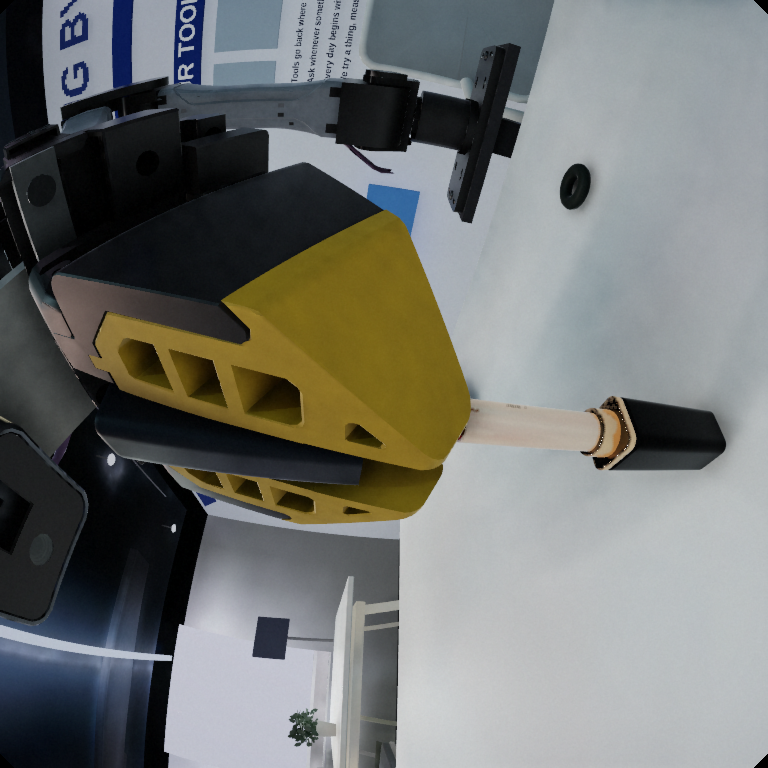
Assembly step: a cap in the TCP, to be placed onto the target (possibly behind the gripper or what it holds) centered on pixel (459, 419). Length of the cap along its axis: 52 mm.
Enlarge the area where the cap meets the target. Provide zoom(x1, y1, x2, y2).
zoom(150, 290, 510, 650)
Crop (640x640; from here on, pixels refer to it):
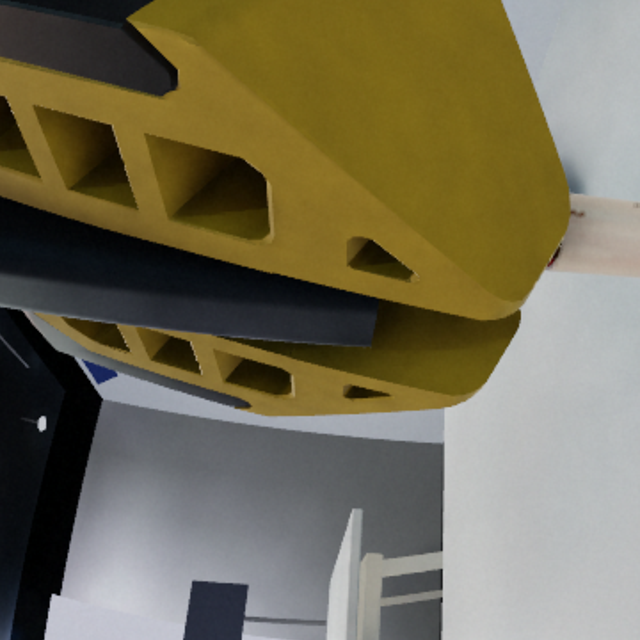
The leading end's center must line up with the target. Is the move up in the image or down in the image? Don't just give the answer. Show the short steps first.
Leading end at (375, 265), target at (550, 231)
Gap along the axis ≈ 19.4 mm
Pushed straight on, it lands at (551, 282)
Its miss has a component of 51.1 px down in the image
Scale that way ≈ 8.88 px/mm
Offset = 51.1 / 8.88 = 5.8 mm
So: Up
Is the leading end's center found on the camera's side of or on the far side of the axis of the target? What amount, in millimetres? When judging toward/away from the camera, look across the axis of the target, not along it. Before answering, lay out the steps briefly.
Leading end at (375, 265), target at (550, 231)
Gap along the axis ≈ 19.4 mm
Pushed straight on, it lands at (551, 282)
Its miss has a component of 6.9 px towards the camera
Scale that way ≈ 2.73 px/mm
Offset = 6.9 / 2.73 = 2.5 mm
So: Camera's side, 2.5 mm
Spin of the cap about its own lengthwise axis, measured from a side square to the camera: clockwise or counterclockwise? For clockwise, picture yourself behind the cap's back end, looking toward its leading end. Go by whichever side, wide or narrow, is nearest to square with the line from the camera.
Counterclockwise
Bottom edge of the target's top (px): (545, 271)
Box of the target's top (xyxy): [537, 191, 563, 270]
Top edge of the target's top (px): (553, 190)
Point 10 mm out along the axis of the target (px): (464, 221)
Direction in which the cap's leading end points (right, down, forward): [0.99, 0.08, 0.11]
